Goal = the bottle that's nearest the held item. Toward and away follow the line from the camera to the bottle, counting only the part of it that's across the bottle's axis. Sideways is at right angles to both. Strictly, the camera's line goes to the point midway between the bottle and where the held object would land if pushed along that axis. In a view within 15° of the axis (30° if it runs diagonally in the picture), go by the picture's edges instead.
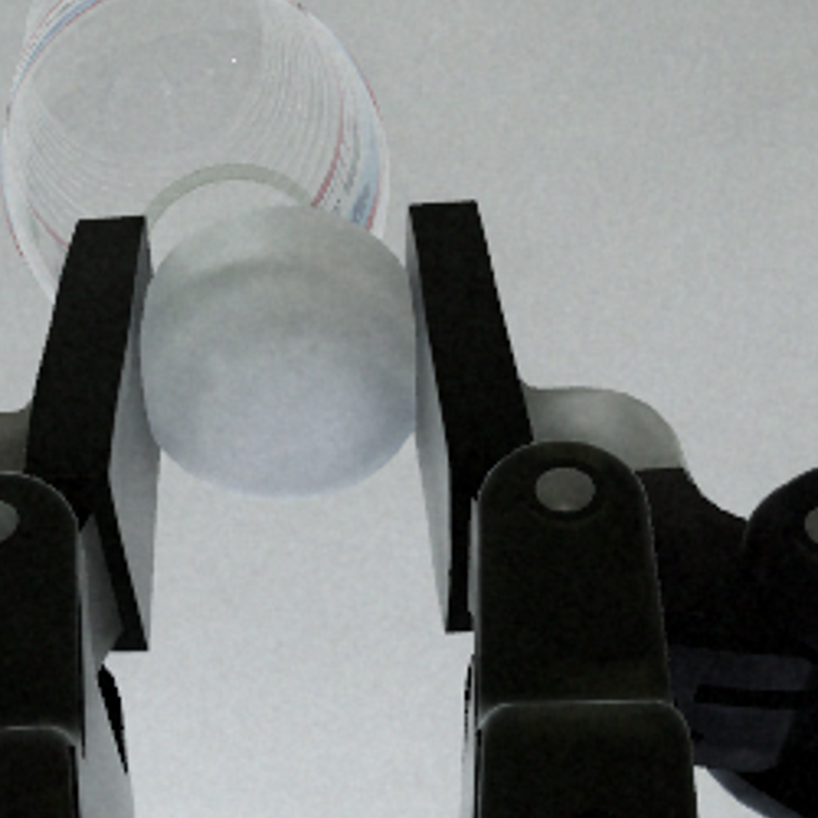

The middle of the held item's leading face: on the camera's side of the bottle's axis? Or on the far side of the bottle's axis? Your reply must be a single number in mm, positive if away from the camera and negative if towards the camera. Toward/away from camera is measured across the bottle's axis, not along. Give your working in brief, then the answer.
Leading end at [281, 331], bottle at [244, 295]
Gap along the axis ≈ 28.5 mm
Pushed straight on, it lands at [239, 239]
Its miss has a component of 53.9 px towards the camera
Scale that way ≈ 7.6 px/mm
Offset = 53.9 / 7.6 = 7.1 mm
Answer: -7.1
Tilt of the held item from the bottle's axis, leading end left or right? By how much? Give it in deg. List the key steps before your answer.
Leading end at [281, 331]
10 mm back along its center line: [280, 383]
If it were straight, that would be at [300, 373]
The difference has a component of 21.8 px left
At about 10.69 px/mm, that's 21.8 / 10.69 = 2.0 mm
Its tail end leans asin(2.0 / 10) = 12° that way, so its leading end points right
Answer: Right, 12°
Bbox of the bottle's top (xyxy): [154, 210, 333, 377]
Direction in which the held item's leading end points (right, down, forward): [-0.01, -0.36, 0.93]
